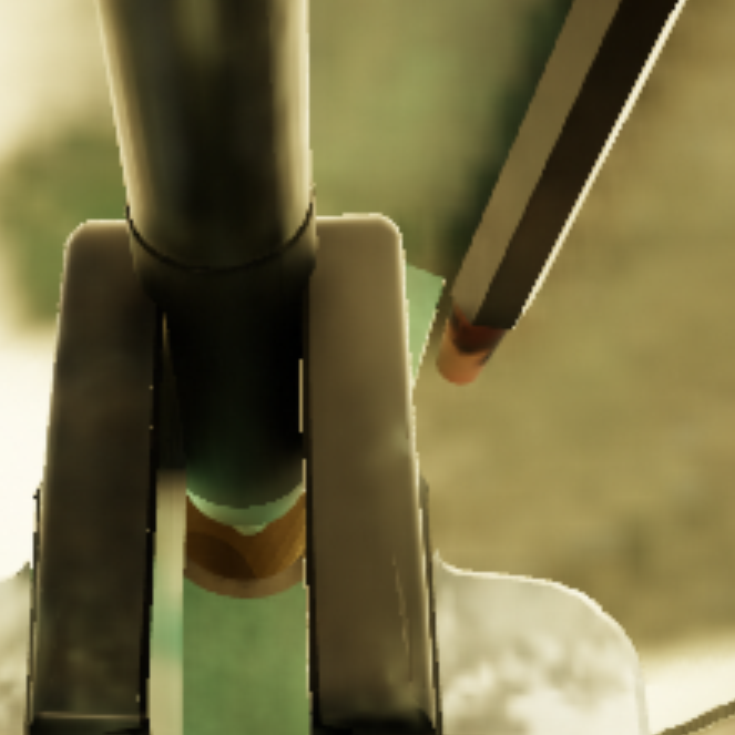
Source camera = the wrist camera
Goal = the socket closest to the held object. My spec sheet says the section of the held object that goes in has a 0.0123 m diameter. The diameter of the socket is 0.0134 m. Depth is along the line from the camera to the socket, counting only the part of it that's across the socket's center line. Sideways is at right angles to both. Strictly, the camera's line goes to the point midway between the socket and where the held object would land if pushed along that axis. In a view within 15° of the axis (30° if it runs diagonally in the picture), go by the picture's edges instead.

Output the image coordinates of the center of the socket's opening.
(238, 508)

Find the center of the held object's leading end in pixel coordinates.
(249, 522)

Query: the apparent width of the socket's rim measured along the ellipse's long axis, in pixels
153 px

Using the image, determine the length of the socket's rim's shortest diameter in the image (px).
135 px

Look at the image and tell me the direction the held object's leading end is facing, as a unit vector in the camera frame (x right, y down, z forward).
[0.09, 0.56, 0.82]

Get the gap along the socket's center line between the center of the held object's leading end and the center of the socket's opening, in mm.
2.7 mm

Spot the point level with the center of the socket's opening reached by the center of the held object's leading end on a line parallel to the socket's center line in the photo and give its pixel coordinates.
(243, 535)

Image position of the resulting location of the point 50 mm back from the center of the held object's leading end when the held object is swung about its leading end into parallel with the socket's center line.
(433, 189)

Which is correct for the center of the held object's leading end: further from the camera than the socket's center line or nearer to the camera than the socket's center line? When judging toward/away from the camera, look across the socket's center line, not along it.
nearer

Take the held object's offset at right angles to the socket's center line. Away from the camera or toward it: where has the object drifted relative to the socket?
Toward it

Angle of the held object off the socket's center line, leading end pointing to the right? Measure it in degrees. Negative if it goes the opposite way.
15

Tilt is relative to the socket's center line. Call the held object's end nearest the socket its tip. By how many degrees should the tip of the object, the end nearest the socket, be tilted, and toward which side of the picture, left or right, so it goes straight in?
15° to the left

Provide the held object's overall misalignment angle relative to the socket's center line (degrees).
16°
